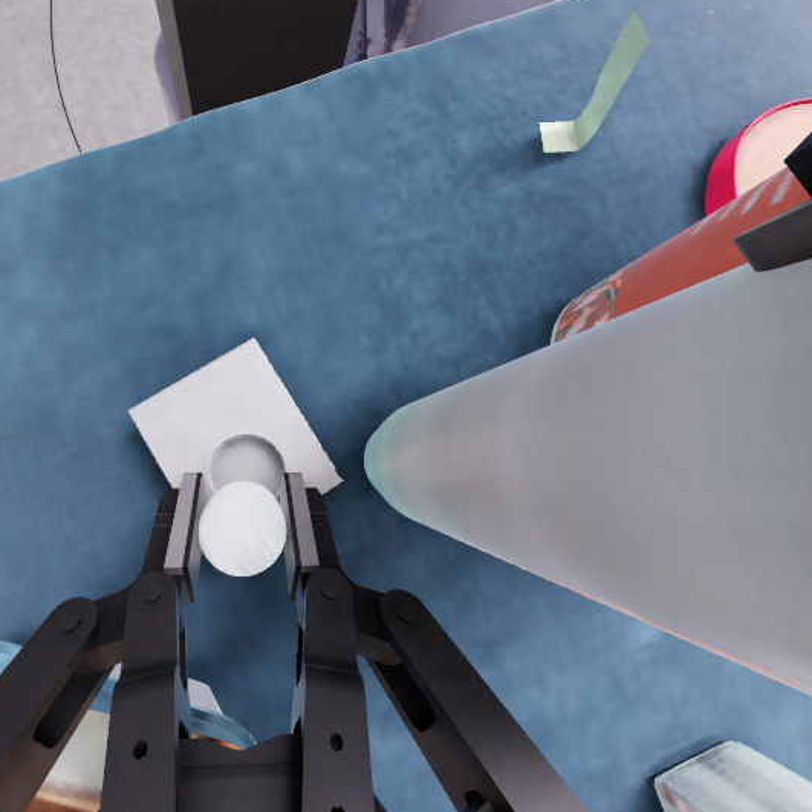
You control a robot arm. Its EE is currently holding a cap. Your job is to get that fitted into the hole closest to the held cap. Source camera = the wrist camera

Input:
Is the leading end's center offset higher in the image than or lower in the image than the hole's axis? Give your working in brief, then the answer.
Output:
Leading end at (243, 521), hole at (246, 472)
Gap along the axis ≈ 14.0 mm
Pushed straight in, it lands at (243, 515)
Its miss has a component of 42.0 px down in the image
Scale that way ≈ 2.38 px/mm
Offset = 42.0 / 2.38 = 17.6 mm
So: lower
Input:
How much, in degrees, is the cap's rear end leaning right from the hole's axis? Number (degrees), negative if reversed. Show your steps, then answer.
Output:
Leading end at (243, 521)
10 mm back along its center line: (242, 527)
If it were straight, that would be at (242, 526)
The difference has a component of 0.5 px right
At about 2.82 px/mm, that's 0.5 / 2.82 = 0.2 mm
Its rear end leans asin(0.2 / 10) = 1° that way, so its leading end points left
So: 1
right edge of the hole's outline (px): (285, 472)
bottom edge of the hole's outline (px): (246, 512)
